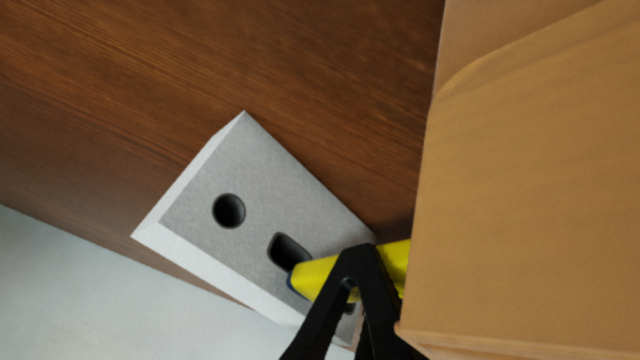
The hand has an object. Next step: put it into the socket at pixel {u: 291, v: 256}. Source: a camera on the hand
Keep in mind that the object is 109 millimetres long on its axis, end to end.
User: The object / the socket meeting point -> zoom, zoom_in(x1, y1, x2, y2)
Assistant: zoom_in(220, 140, 440, 360)
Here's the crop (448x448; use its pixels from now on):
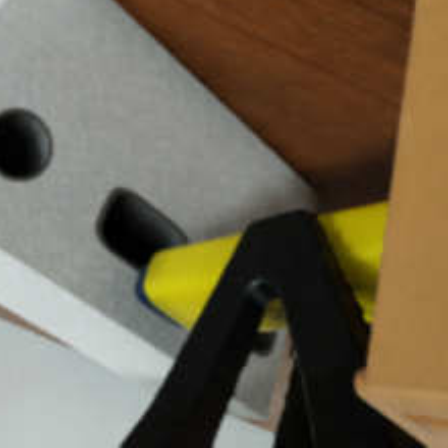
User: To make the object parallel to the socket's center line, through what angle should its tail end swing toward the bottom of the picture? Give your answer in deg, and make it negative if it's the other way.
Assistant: 4
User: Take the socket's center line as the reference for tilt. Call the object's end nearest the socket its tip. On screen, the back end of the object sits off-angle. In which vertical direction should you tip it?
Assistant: Down
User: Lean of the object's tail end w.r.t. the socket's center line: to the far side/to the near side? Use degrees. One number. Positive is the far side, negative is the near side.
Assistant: 5
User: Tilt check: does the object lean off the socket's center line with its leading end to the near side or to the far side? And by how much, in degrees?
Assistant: near side, 5°
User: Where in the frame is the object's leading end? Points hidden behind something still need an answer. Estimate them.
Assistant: x=160, y=297
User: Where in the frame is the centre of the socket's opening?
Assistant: x=144, y=237
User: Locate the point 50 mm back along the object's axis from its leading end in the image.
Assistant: x=344, y=269
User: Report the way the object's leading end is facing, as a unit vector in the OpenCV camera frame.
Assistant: [-0.74, 0.32, 0.59]
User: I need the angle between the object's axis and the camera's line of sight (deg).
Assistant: 45°
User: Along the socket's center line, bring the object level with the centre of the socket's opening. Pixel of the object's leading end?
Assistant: x=148, y=297
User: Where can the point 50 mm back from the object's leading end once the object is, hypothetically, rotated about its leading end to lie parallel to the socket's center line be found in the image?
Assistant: x=334, y=291
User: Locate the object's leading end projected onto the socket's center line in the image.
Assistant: x=156, y=235
